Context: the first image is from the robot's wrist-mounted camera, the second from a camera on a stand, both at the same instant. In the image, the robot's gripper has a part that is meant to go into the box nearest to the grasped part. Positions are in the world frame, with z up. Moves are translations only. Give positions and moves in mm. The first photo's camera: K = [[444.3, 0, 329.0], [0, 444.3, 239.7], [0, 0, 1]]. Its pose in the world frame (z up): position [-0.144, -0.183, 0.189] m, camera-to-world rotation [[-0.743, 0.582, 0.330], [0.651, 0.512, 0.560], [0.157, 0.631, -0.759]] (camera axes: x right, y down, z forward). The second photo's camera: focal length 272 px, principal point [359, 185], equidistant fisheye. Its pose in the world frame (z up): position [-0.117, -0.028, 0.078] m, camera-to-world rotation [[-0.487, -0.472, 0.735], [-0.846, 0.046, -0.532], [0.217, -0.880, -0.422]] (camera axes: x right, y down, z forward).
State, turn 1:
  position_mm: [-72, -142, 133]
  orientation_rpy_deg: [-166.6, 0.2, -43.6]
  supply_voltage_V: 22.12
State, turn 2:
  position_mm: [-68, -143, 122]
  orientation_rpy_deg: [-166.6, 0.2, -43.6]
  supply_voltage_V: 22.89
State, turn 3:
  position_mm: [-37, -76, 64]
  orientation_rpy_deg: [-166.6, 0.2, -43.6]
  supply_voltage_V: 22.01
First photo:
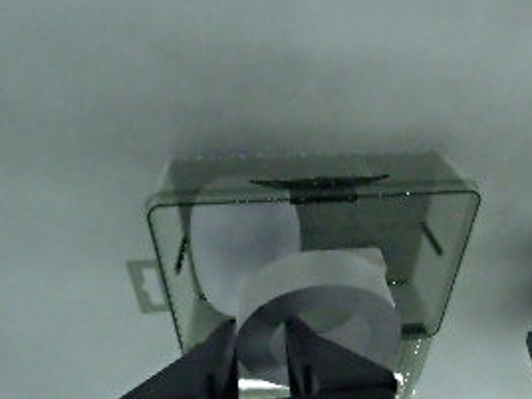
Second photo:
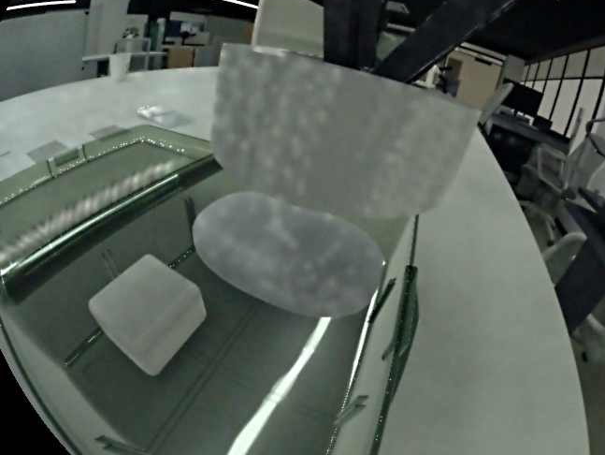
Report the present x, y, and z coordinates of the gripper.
[-37, -76, 64]
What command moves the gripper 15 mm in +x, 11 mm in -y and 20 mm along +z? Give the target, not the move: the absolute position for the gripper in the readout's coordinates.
[-22, -87, 84]
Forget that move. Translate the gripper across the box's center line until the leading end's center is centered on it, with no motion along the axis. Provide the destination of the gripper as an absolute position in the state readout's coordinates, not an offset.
[-26, -52, 64]
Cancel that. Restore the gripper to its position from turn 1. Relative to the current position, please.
[-35, -66, 69]
